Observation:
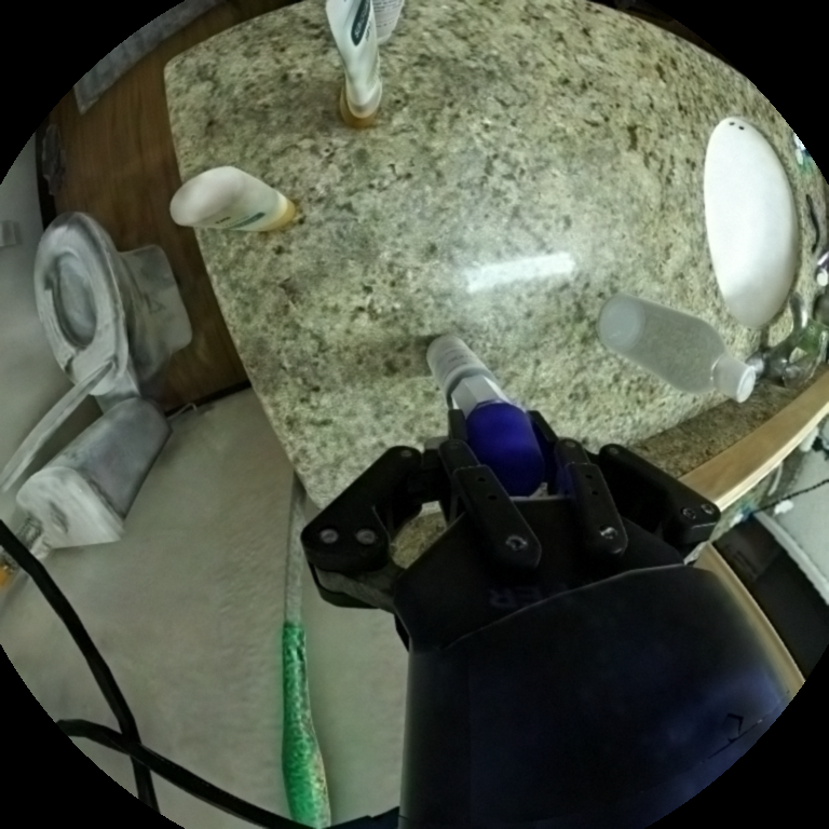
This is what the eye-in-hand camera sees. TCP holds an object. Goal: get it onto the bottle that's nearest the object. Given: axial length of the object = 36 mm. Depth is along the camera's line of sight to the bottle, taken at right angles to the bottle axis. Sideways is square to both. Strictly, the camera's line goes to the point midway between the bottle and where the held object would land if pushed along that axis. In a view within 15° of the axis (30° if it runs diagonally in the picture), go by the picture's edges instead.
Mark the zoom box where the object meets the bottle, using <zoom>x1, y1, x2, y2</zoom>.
<zoom>420, 380, 550, 510</zoom>
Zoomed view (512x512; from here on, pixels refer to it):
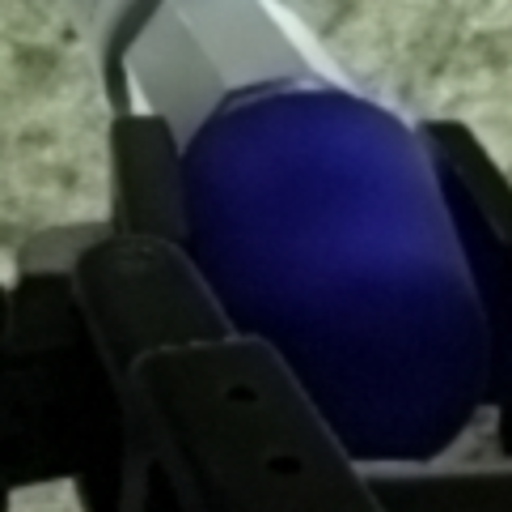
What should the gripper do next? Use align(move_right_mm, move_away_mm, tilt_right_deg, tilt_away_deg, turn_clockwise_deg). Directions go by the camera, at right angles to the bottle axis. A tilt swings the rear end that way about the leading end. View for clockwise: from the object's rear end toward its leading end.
align(0.7, 1.9, 11, 1, 0)
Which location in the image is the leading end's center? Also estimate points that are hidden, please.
(297, 211)
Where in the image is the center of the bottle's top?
(279, 171)
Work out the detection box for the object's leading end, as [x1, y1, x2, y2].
[158, 90, 433, 316]
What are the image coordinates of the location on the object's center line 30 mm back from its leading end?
(336, 377)
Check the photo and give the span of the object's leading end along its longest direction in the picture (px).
279 px
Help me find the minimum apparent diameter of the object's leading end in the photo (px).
220 px
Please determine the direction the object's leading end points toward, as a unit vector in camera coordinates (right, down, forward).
[0.05, -0.56, 0.83]
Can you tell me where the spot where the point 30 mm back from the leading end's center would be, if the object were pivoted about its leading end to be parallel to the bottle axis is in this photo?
(385, 354)
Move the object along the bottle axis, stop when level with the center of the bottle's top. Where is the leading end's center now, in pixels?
(269, 164)
